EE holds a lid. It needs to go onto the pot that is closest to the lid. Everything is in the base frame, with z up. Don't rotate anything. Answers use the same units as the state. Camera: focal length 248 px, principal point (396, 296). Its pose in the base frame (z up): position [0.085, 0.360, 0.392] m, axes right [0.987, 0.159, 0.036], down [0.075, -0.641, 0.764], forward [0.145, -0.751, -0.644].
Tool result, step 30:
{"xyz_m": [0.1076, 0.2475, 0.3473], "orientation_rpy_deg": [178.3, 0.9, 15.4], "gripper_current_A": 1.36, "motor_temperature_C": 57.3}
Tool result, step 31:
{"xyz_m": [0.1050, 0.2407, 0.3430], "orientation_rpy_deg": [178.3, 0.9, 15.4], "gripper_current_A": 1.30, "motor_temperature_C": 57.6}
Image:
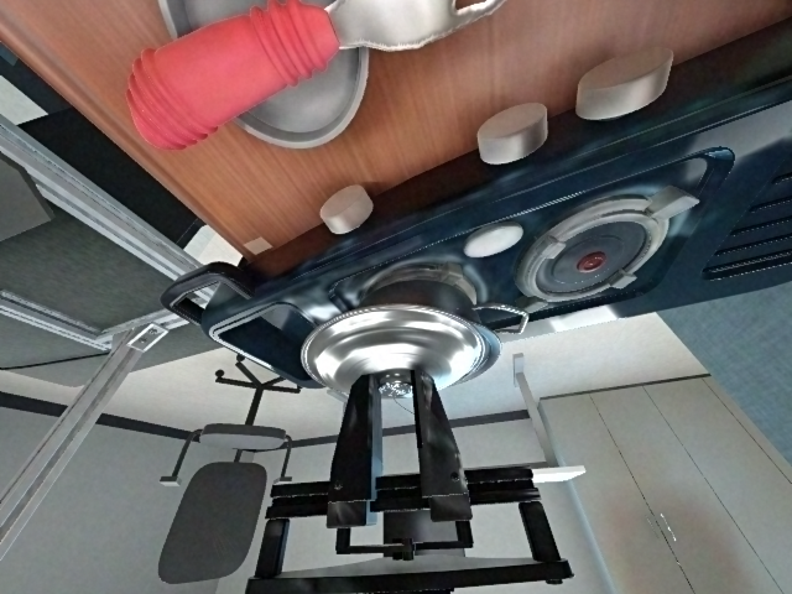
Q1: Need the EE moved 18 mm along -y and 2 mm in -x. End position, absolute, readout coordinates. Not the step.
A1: [0.1030, 0.2227, 0.3430]
